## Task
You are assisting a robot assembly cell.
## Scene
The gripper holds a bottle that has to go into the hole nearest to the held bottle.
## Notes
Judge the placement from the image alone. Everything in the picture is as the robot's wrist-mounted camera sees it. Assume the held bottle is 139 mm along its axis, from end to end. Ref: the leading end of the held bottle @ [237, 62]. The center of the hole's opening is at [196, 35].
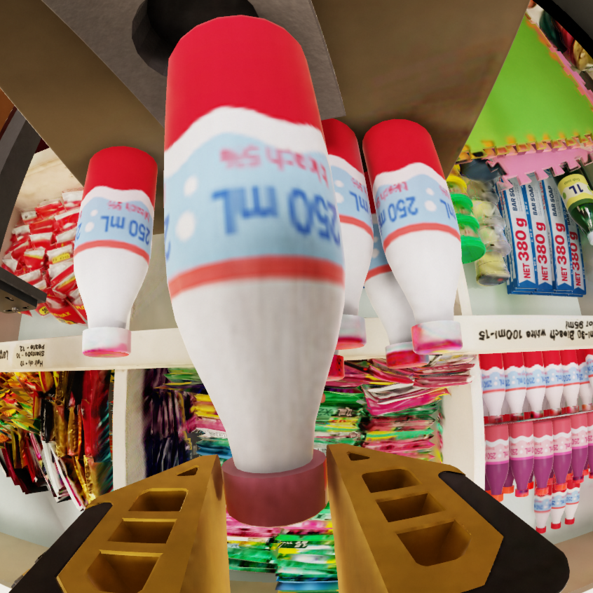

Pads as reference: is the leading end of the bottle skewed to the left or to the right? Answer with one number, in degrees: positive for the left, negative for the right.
0
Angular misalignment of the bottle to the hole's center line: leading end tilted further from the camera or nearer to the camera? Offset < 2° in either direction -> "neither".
Nearer
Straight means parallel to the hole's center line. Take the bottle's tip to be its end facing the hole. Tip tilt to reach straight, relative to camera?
10° away from the camera.
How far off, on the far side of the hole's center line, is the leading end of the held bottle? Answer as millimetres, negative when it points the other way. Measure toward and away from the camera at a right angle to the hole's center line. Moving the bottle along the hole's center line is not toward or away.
2.8
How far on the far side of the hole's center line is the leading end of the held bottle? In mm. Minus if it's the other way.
2.8
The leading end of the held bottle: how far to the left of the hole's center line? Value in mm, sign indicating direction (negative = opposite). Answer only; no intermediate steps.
-15.6
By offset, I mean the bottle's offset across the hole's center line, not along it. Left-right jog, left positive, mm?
15.6 mm
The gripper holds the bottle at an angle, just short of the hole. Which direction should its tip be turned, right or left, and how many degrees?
Right, 7 degrees
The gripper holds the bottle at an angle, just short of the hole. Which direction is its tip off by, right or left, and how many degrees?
Left, 7 degrees
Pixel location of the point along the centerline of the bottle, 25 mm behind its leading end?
[241, 112]
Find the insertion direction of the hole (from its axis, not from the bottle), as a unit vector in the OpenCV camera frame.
[-0.01, -0.98, 0.20]
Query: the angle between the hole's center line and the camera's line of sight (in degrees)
27°
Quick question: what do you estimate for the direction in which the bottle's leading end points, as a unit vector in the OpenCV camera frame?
[-0.09, -1.00, 0.01]
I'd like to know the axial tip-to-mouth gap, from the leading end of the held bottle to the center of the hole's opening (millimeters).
13.4 mm
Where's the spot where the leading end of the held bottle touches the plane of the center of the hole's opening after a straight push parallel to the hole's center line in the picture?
[238, 45]
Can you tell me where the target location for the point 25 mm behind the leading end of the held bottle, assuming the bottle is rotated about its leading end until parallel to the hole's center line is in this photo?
[234, 101]
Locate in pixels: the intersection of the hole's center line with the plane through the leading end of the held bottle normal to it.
[191, 51]
